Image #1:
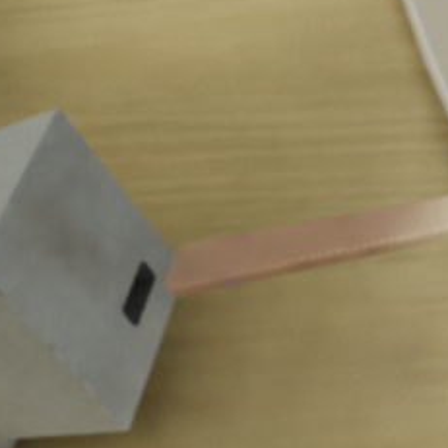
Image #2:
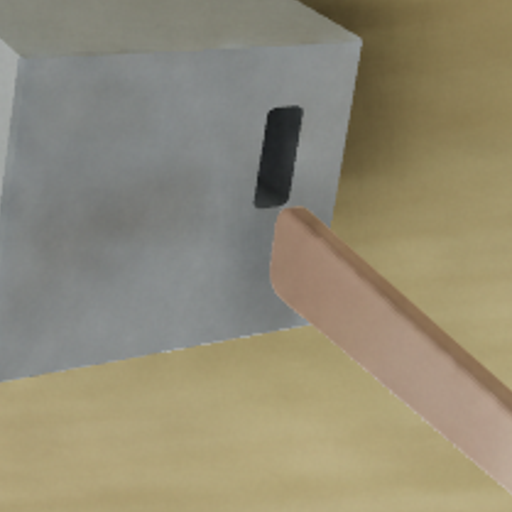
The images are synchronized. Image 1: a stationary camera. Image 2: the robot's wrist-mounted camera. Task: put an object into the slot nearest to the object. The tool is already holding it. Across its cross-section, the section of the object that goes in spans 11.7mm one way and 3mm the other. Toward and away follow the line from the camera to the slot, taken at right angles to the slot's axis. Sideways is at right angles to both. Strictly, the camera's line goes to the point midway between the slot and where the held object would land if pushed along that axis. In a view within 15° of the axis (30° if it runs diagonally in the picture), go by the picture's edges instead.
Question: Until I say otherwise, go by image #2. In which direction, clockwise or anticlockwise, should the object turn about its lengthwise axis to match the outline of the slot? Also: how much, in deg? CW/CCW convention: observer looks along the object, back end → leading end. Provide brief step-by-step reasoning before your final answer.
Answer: Across its leading end, its midline runs from (275, 282) to (285, 201)
Matched to the slot, that would run from (274, 282) to (287, 201)
So it's rolled about 2° anticlockwise
=> clockwise, 2°
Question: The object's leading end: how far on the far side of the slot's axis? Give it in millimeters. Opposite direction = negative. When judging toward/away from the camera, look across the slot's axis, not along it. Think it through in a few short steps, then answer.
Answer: Image #2: leading end at (280, 242), slot at (278, 157)
Image #1: leading end at (172, 272), slot at (139, 293)
Let g be the gap along the axis, d the offset away from image #2's camera, and s the offset downward in image #2
s ≈ 8.1 mm
In image #2 it looks 6.4 mm out along the axis: 0.65 g + 0.76 d - 0.02 s = 6.4
In image #1 it looks -2.9 mm across the axis (down is positive): 0.99 d + 0.12 s = -2.9
Solving: g = 14.7 mm, d = -3.9 mm
=> -3.9
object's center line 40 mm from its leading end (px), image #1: (369, 232)
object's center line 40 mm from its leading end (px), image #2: (486, 420)
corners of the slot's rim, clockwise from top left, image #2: (268, 108), (304, 105), (288, 205), (252, 210)
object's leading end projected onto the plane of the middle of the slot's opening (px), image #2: (222, 192)
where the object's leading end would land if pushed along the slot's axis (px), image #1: (112, 283)
